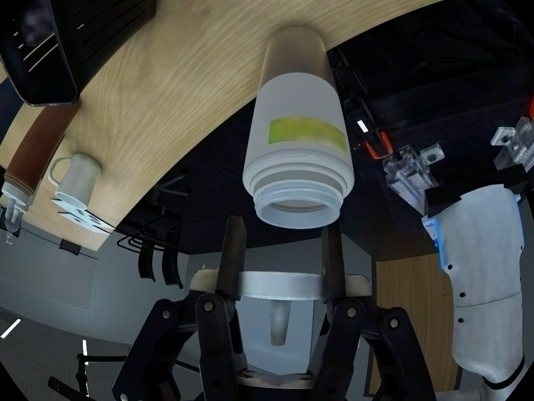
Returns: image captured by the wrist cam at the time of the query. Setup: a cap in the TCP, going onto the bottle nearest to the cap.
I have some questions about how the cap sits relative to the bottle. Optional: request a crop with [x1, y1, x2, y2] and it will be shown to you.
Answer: [190, 170, 400, 380]
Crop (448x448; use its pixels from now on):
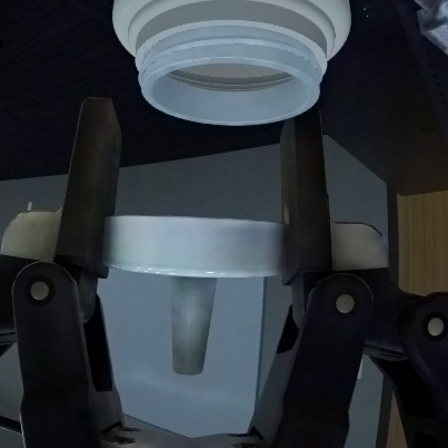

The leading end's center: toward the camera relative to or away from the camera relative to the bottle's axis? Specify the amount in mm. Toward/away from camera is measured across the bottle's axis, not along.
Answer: Away, 20 mm

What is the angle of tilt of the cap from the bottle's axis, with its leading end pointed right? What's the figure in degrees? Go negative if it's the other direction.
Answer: -1

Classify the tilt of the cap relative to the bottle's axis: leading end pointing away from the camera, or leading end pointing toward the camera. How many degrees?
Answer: Toward, 2 degrees

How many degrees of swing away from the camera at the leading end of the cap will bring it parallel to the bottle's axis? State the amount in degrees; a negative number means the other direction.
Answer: 2
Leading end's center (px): (196, 223)
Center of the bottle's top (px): (230, 98)
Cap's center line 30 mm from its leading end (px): (188, 357)
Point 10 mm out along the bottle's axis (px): (228, 149)
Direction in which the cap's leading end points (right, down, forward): [0.06, -0.92, 0.40]
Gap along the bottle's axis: 22 mm
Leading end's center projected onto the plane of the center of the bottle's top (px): (202, 129)
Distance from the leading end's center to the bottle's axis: 21 mm
